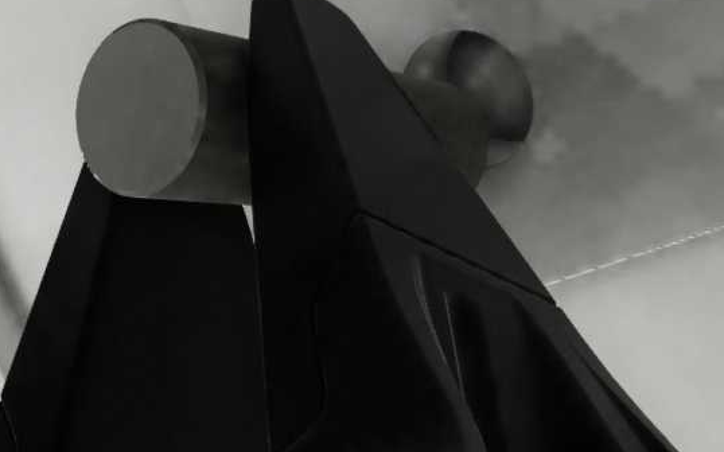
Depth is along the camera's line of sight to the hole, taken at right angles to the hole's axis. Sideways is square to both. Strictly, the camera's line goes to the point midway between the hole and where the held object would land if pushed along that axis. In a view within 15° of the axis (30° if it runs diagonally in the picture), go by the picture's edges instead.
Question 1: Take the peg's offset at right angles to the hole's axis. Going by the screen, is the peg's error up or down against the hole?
The error is down on the screen.
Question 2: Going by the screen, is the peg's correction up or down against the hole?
The correction is up on the screen.
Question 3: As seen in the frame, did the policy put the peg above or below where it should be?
Below
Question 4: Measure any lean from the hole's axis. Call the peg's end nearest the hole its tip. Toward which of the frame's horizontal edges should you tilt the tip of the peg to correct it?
Toward the top edge
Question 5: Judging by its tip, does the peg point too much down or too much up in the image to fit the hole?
down
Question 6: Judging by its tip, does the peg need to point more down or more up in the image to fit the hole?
up
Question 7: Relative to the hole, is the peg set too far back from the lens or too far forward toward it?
Too far back from the lens, 5 mm.
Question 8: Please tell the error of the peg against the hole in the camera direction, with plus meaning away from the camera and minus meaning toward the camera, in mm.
+5 mm
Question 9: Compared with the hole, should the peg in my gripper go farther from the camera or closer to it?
It should go closer to the camera.
